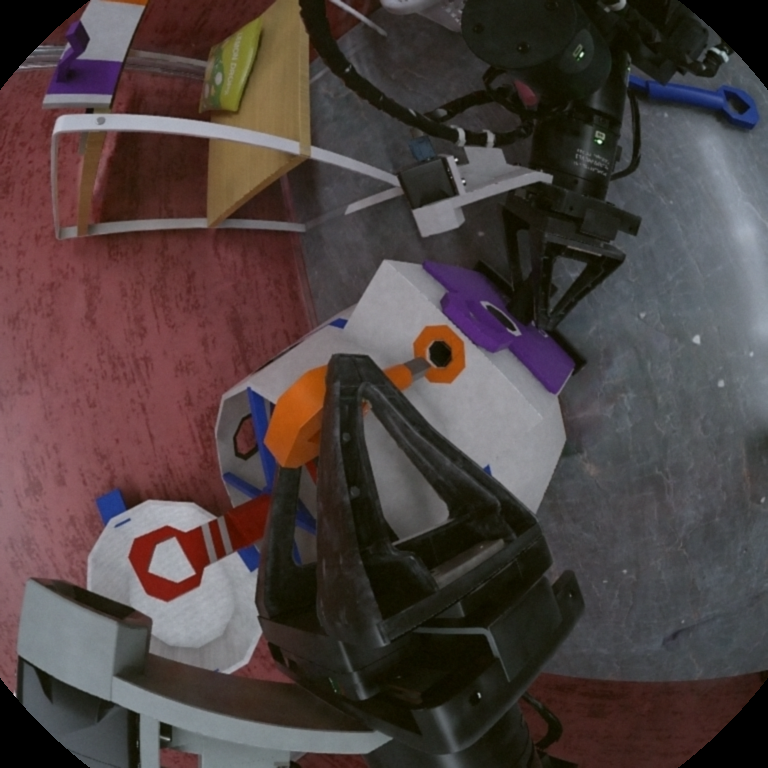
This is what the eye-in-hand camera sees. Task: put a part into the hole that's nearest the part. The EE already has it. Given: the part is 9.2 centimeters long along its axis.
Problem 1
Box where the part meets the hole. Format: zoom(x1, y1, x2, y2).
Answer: zoom(370, 310, 470, 410)
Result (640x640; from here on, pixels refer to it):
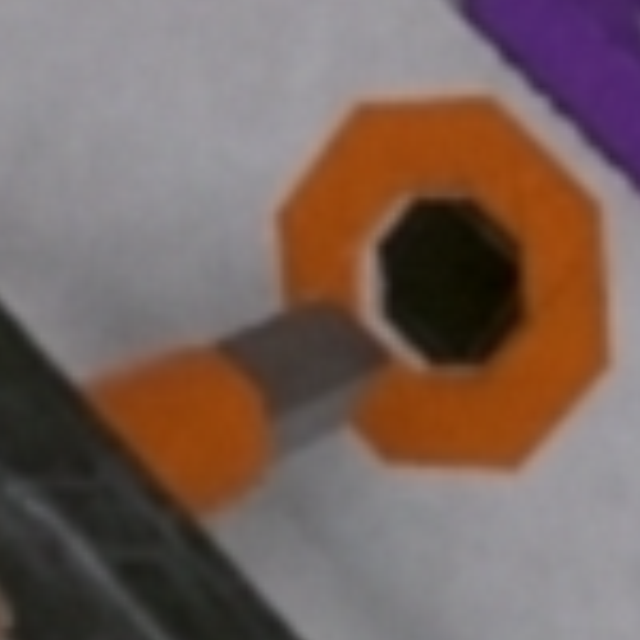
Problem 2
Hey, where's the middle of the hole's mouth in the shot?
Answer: (437, 285)
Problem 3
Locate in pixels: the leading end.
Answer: (350, 352)
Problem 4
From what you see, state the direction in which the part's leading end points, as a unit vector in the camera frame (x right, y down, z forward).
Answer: [0.60, -0.29, 0.75]
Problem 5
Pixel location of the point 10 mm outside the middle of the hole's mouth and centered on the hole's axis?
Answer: (378, 302)
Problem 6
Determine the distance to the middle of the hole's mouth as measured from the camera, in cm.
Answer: 18.4 cm
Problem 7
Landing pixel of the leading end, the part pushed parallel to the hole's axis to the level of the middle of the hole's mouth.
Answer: (427, 328)
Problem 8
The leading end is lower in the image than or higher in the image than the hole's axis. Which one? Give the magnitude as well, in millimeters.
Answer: 3 mm lower
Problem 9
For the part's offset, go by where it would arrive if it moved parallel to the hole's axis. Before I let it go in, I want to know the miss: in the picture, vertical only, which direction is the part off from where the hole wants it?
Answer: Down
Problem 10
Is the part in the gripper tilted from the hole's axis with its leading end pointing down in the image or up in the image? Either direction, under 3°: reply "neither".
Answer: Up
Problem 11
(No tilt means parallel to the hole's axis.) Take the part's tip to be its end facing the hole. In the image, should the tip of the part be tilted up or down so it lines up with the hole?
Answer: down
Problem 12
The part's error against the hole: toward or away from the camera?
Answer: Away
